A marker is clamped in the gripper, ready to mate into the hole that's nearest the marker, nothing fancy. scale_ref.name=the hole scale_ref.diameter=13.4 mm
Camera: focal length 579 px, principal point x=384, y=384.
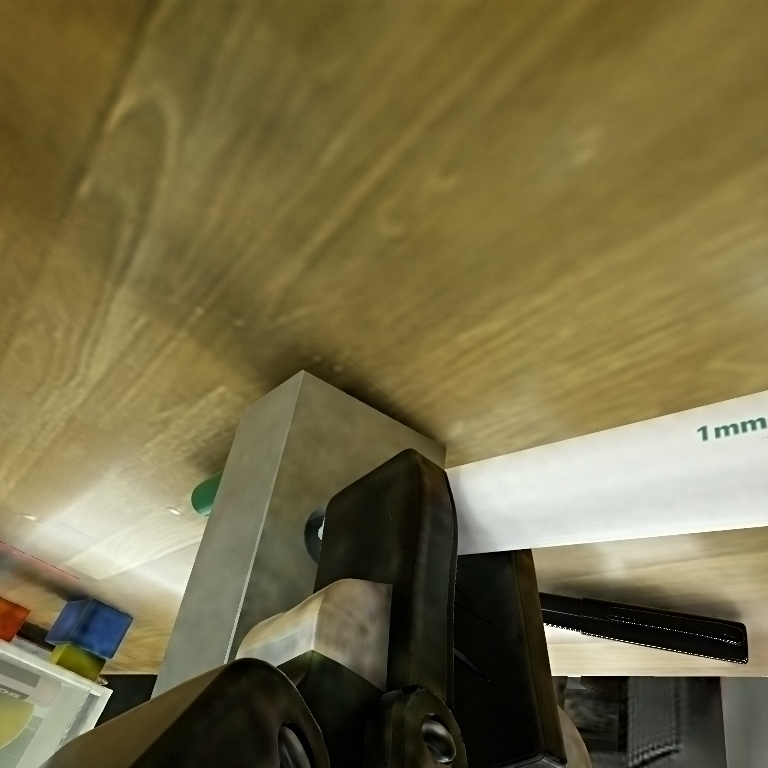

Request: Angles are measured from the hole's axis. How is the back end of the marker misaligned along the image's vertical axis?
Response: Tilted down
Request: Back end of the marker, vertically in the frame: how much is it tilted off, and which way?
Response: 4°, down
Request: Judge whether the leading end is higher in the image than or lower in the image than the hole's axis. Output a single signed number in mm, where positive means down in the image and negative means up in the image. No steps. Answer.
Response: -1.2
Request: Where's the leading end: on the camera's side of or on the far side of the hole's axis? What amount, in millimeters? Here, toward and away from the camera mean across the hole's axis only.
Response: Camera's side, 3.8 mm
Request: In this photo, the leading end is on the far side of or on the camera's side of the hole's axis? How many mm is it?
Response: Camera's side, 3.8 mm
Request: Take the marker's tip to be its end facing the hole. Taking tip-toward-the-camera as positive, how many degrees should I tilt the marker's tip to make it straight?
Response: -2 degrees
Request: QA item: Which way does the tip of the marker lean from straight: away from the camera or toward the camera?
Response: The tip leans 2° toward the camera.
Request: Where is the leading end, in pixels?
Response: x=321, y=533
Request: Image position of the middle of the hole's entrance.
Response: x=330, y=536
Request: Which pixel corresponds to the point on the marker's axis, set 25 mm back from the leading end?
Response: x=401, y=520
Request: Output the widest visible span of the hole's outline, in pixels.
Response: 63 px
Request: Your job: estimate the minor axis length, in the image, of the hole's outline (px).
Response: 50 px
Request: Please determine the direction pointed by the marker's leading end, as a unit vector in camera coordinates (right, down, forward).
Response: [-0.67, 0.28, 0.69]
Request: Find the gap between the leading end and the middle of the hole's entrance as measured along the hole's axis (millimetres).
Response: 2.4 mm
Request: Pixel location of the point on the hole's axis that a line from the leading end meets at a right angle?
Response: x=336, y=535
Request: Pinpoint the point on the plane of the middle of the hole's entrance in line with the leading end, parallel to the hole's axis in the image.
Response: x=314, y=535
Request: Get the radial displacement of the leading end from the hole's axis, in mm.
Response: 4.0 mm
